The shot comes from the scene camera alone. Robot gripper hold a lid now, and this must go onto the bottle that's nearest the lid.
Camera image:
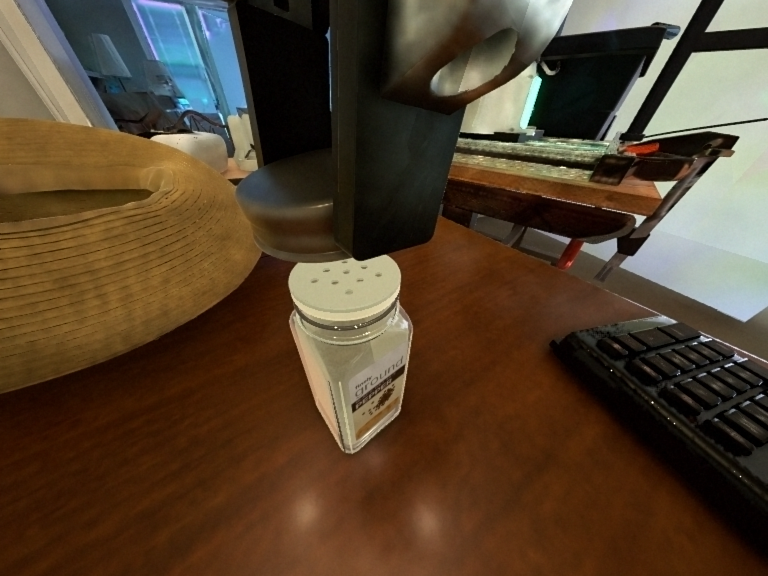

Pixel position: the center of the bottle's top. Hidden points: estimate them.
[346, 271]

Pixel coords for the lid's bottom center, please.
[337, 214]

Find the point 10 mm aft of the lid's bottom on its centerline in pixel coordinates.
[327, 176]

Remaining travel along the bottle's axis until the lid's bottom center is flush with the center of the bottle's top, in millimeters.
22.7 mm

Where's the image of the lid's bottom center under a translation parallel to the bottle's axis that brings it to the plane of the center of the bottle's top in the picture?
[343, 279]

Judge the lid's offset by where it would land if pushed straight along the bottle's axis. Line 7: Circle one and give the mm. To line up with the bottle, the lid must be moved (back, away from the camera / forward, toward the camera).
Back, away from the camera, 4.7 mm

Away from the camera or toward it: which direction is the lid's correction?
Away from the camera.

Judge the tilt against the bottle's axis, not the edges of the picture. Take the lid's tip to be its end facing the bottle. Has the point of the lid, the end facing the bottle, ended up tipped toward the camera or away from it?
Away from it

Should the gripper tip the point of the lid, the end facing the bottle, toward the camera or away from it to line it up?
Toward the camera

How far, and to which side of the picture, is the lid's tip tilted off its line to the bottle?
8.1° to the right

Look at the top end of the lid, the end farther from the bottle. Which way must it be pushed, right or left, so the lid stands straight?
Right

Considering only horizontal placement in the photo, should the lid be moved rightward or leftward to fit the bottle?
It should be moved rightward.
